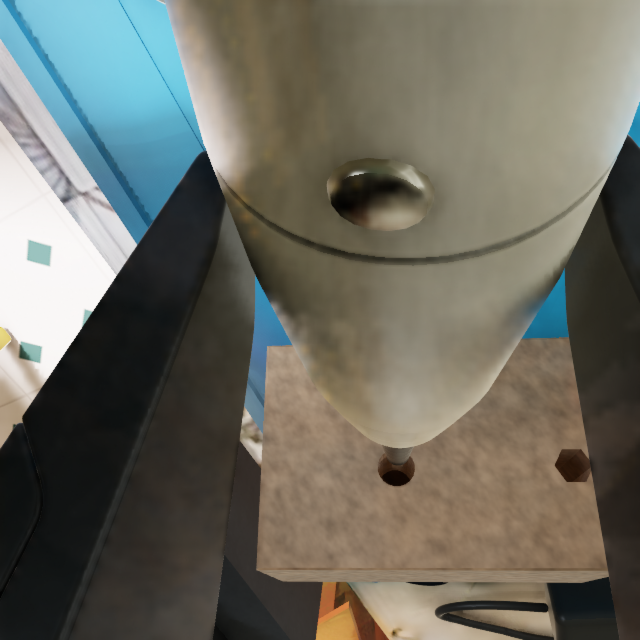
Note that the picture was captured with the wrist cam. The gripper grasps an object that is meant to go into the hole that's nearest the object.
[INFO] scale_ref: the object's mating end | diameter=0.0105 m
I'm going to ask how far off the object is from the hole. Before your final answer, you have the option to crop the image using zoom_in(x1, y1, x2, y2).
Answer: zoom_in(330, 370, 470, 510)
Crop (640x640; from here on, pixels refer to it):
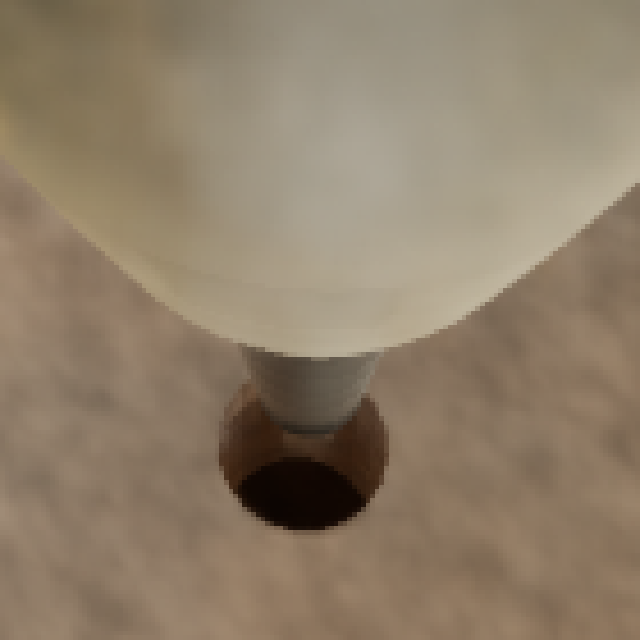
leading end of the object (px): (309,382)
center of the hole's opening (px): (302,445)
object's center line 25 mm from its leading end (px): (312,268)
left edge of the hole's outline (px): (217,447)
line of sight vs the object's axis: 13°
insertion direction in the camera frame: [0.09, 0.43, 0.90]
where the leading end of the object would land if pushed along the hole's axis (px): (304,478)
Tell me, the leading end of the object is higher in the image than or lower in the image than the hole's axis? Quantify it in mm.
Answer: 2.2 mm lower
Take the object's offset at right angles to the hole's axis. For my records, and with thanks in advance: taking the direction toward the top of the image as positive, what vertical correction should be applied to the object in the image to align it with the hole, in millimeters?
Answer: +2.2 mm
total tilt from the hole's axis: 1°
